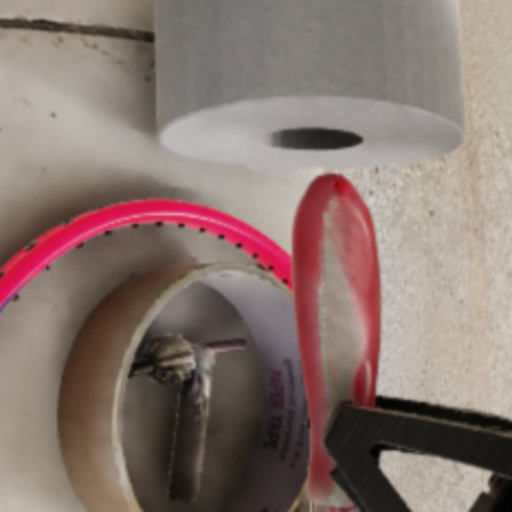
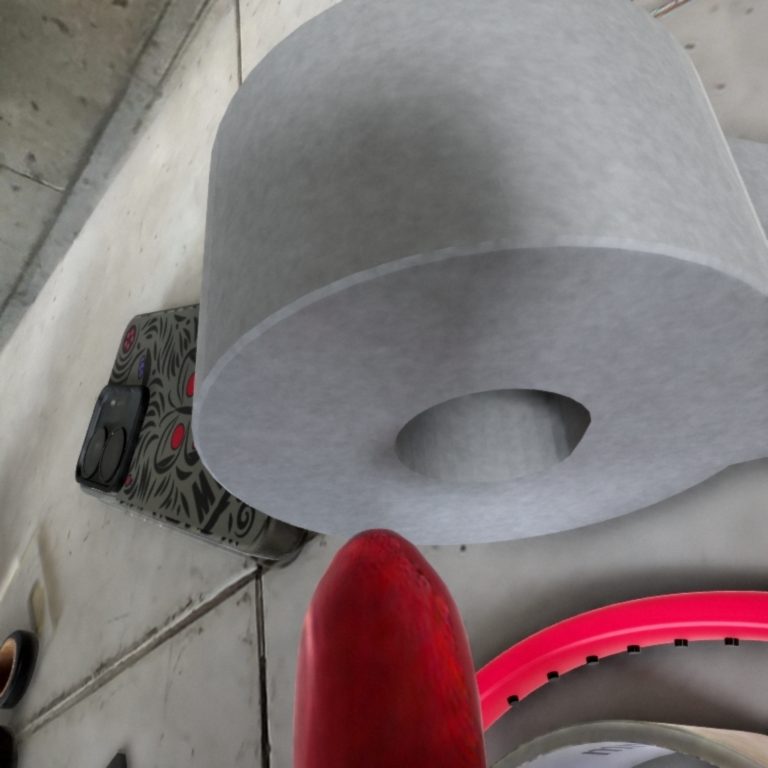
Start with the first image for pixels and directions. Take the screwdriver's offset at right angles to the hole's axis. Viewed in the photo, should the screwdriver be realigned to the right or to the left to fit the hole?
Left
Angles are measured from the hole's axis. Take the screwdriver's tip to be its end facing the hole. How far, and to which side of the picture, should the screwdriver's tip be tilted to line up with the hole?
3° to the right
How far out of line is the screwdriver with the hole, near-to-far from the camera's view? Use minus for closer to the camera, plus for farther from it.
-15.6 mm
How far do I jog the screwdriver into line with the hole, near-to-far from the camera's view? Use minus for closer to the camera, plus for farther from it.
+15.6 mm
